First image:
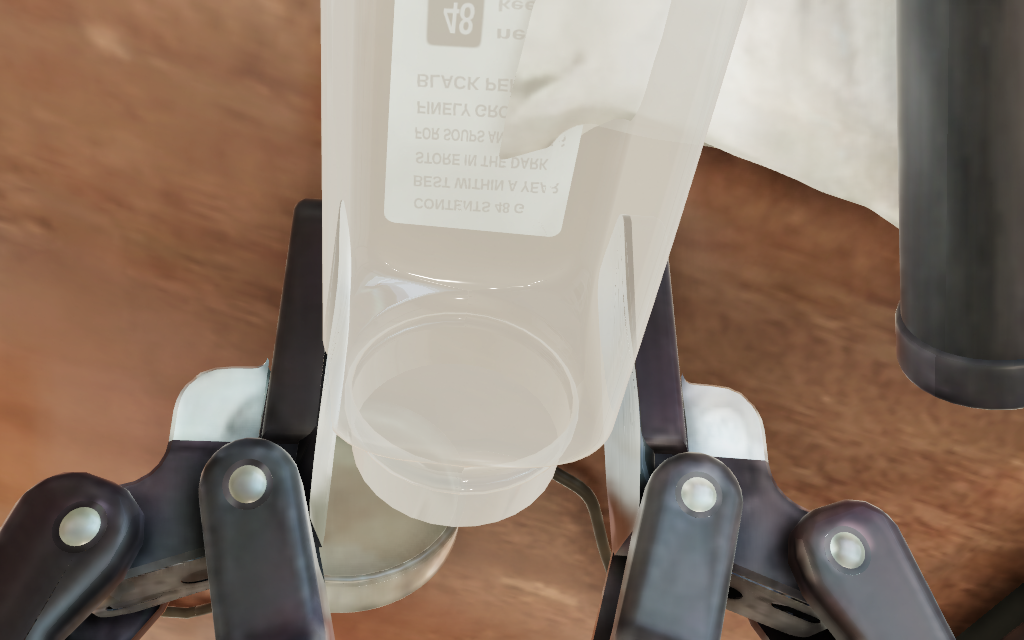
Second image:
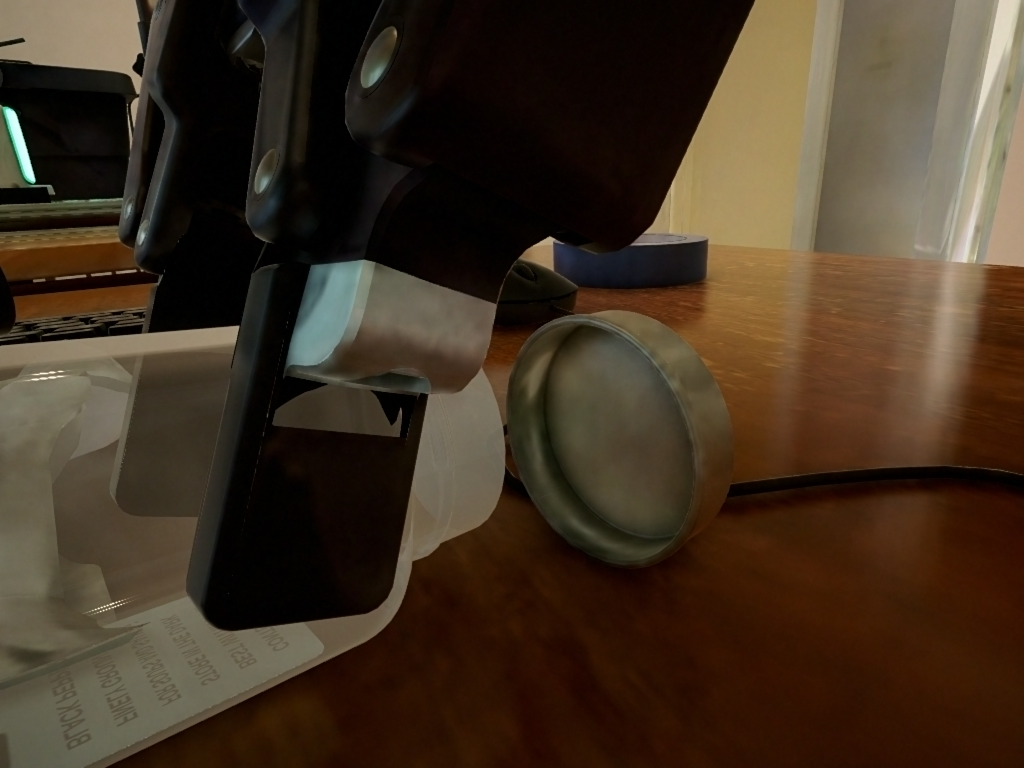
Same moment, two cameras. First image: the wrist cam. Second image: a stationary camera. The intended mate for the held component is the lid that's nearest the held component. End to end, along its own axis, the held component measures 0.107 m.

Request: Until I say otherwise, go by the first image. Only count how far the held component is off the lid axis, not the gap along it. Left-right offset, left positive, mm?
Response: -18.9 mm
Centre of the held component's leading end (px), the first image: (456, 440)
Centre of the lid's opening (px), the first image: (347, 480)
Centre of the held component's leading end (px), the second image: (442, 430)

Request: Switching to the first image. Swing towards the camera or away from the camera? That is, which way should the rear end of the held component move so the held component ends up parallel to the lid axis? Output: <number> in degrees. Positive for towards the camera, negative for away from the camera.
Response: -4

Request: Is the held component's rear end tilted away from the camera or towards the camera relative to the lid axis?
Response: Towards
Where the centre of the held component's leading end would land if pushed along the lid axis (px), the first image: (446, 504)
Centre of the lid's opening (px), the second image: (587, 444)

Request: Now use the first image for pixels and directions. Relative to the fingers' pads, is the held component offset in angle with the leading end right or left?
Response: Left
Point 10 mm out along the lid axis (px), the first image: (349, 444)
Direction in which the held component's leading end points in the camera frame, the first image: [-0.13, 0.72, 0.68]

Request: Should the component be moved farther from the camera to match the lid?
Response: Yes

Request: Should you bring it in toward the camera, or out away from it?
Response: Out away from it
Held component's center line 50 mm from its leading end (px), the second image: (109, 513)
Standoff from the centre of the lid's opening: 17.4 mm
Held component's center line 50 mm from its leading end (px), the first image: (489, 211)
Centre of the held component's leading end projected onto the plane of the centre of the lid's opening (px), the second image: (516, 406)
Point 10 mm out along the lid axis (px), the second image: (545, 461)

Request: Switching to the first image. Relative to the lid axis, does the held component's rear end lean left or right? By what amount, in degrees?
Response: Left, 1°

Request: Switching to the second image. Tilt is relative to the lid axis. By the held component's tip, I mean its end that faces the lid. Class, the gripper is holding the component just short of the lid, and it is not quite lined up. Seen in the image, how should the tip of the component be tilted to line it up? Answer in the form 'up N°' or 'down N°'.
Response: up 3°

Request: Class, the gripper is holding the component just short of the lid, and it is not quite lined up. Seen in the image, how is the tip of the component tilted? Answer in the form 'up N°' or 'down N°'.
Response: down 3°
